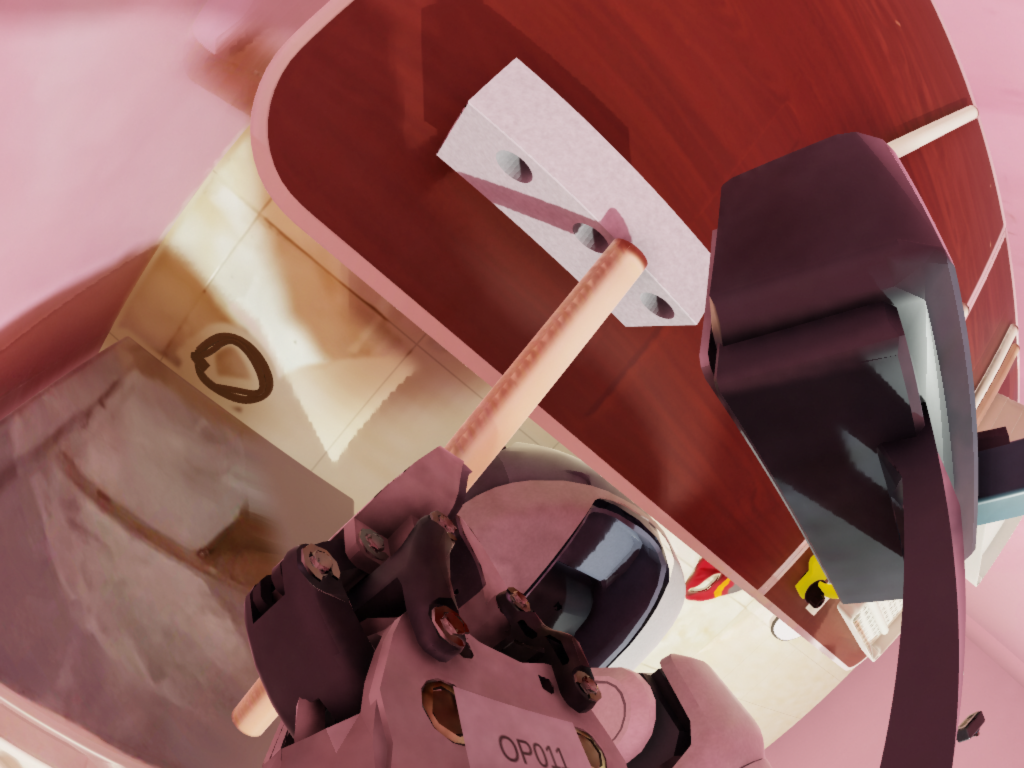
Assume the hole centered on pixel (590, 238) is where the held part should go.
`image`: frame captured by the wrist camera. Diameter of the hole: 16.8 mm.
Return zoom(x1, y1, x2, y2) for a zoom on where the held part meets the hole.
zoom(500, 90, 730, 320)
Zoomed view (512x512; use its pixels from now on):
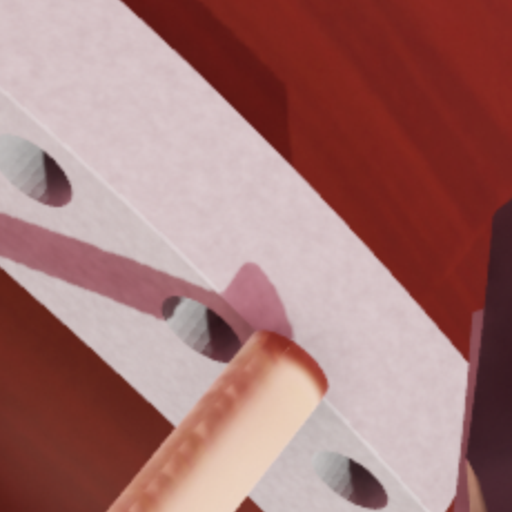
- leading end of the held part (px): (289, 364)
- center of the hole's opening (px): (201, 330)
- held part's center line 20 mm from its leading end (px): (218, 452)
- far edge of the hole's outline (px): (190, 347)
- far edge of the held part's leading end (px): (277, 378)
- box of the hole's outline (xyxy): [161, 296, 242, 363]
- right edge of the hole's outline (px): (240, 358)
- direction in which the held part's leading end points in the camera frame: [0.63, -0.77, 0.09]
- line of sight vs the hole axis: 63 deg
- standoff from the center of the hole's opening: 0.26 cm
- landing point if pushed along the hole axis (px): (297, 352)
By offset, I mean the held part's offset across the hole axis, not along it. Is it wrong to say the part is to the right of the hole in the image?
No
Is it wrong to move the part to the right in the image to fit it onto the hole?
Yes
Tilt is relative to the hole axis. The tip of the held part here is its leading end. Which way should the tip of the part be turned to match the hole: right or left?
Left
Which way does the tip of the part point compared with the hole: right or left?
Right
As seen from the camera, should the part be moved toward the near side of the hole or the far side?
far
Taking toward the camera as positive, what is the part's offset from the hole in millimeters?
14.2 mm
